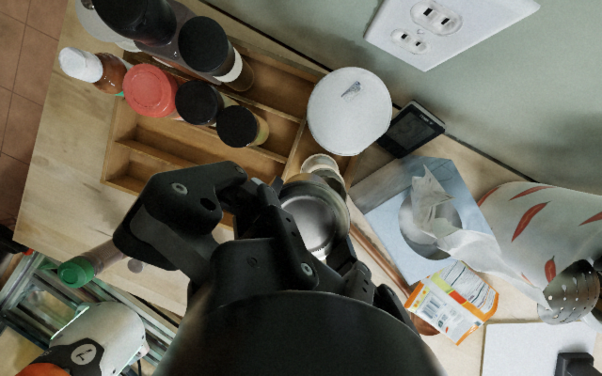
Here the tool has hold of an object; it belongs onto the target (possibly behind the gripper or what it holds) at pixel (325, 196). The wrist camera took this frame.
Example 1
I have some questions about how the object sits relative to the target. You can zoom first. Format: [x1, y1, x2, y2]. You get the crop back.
[220, 120, 380, 280]
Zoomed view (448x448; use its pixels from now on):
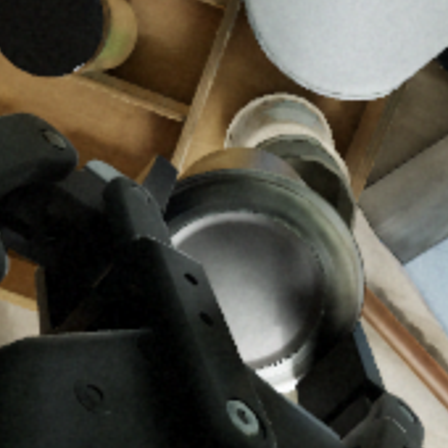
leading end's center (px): [238, 215]
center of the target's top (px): [296, 214]
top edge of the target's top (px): [297, 153]
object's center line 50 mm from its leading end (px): [236, 278]
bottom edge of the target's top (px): [294, 272]
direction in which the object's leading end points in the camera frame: [0.03, -0.30, 0.95]
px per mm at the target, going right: 2.9

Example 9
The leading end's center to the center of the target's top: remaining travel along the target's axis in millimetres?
Hard to tell from this far: probably 0 to 12 mm. A closer look would help.
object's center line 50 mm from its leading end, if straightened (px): [235, 263]
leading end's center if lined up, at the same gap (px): [297, 219]
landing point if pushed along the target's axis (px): [239, 210]

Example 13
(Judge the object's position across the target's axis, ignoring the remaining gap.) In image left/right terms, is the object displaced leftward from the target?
Yes

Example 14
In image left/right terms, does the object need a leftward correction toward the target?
No

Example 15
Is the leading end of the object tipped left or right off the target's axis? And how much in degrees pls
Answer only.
0°
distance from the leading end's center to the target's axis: 20 mm
